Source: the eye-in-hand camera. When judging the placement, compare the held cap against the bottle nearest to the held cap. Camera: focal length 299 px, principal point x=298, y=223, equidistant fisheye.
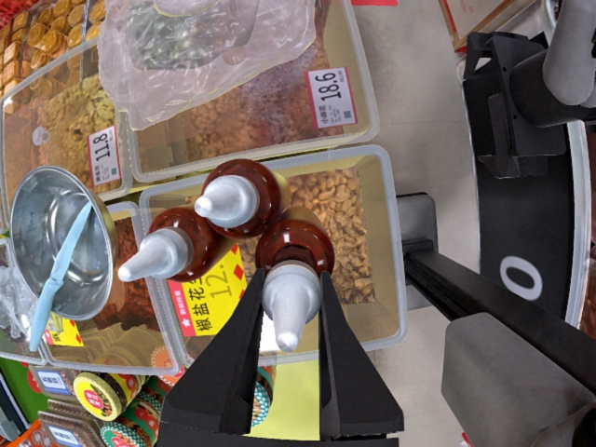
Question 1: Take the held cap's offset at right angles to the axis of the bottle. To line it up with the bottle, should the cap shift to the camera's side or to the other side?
the camera's side
